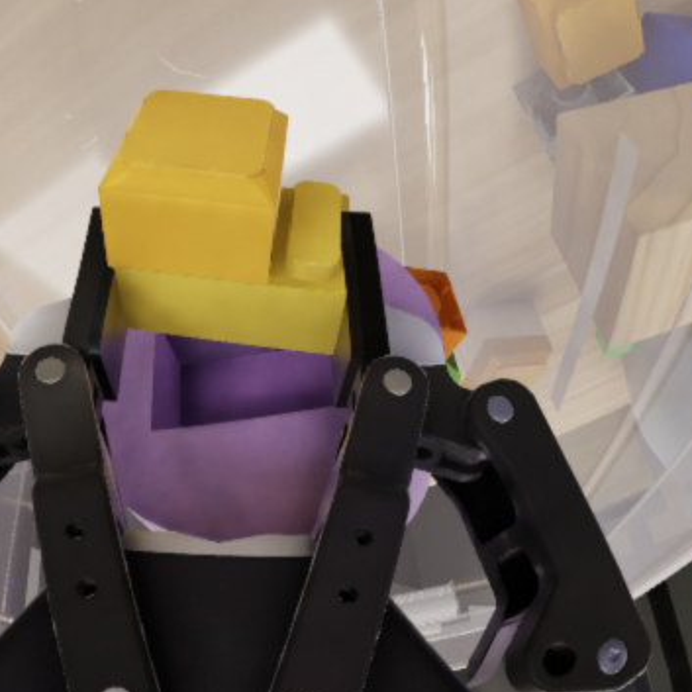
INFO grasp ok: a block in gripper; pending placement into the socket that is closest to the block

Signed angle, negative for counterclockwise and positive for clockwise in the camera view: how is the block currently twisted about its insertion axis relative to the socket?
10°
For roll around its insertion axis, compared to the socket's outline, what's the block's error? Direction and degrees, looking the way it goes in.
Clockwise 10°
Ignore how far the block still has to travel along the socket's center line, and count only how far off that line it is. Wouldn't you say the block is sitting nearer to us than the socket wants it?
No
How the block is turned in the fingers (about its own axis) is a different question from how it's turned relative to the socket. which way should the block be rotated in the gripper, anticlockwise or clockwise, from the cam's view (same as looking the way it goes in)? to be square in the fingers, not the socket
anticlockwise
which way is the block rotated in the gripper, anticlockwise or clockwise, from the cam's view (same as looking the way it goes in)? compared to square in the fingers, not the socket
clockwise
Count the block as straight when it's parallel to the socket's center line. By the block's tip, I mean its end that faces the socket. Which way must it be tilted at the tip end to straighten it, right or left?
right
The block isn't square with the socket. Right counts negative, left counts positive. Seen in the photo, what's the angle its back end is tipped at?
-15°
